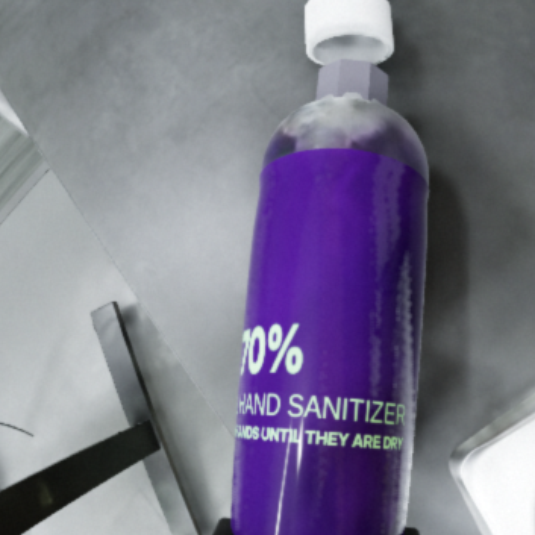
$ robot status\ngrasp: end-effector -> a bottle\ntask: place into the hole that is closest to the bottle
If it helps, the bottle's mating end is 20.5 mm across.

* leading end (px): (352, 79)
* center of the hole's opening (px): (350, 51)
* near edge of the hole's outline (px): (349, 34)
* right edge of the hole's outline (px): (388, 50)
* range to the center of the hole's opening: 18.8 cm
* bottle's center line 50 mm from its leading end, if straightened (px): (360, 227)
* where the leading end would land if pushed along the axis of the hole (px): (351, 49)

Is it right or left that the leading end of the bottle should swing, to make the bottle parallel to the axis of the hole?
left

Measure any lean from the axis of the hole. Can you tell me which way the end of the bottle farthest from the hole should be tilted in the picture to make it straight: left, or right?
Right

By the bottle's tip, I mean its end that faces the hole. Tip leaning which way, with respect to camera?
Away from the camera.

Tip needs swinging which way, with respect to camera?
Toward the camera.

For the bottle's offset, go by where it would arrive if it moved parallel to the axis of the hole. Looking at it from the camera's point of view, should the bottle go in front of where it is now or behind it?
behind

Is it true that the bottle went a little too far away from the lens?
No
